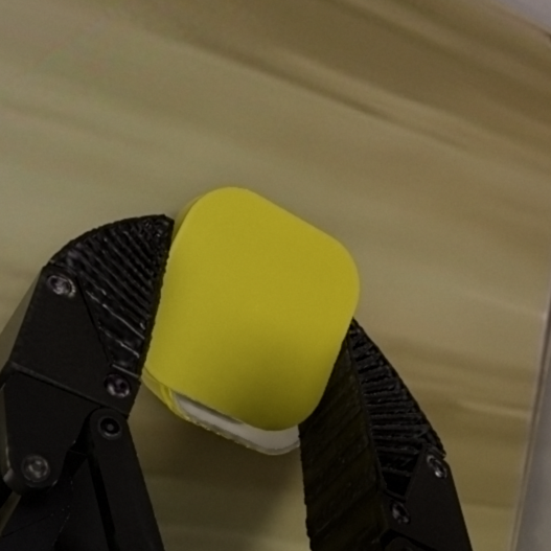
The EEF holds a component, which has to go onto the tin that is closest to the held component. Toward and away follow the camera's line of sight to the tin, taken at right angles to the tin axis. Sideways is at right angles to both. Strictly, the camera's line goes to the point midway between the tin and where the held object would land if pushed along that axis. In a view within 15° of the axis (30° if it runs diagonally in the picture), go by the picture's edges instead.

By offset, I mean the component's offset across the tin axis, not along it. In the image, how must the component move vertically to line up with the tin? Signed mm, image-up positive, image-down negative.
-9.9 mm
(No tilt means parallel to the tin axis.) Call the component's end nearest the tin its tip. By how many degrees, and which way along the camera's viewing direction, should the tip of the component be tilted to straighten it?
5° toward the camera
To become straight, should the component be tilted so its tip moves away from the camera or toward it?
It should be tilted so its tip moves toward the camera.
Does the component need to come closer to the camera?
No.
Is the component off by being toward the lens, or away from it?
Toward the lens, 21.5 mm.
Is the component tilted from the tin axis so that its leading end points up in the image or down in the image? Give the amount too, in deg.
Down, 6 degrees
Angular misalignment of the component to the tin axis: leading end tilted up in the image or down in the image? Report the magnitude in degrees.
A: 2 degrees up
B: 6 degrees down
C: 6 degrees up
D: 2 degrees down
B
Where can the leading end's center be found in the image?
(241, 306)
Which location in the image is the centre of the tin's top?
(266, 354)
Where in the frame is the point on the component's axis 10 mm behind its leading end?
(254, 306)
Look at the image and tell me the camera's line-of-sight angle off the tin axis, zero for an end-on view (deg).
28 degrees
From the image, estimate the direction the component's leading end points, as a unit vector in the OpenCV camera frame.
[-0.39, 0.17, 0.90]
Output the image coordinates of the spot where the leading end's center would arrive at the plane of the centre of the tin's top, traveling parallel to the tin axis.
(220, 299)
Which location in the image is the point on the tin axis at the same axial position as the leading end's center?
(290, 366)
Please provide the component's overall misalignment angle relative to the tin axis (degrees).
8 degrees
